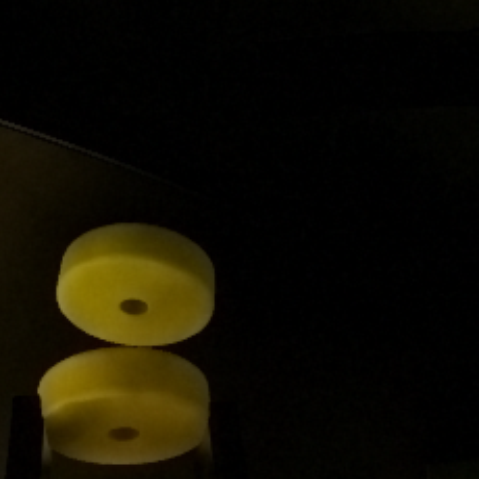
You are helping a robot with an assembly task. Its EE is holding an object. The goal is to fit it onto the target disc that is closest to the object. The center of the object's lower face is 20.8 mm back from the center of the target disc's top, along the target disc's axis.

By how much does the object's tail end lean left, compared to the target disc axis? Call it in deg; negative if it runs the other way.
-7
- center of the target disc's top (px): [134, 307]
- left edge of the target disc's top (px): [55, 299]
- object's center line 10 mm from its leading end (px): [124, 430]
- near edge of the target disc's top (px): [139, 260]
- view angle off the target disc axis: 56 degrees
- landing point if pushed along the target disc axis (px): [132, 307]
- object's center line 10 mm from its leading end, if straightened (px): [118, 430]
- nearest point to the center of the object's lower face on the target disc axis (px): [125, 388]
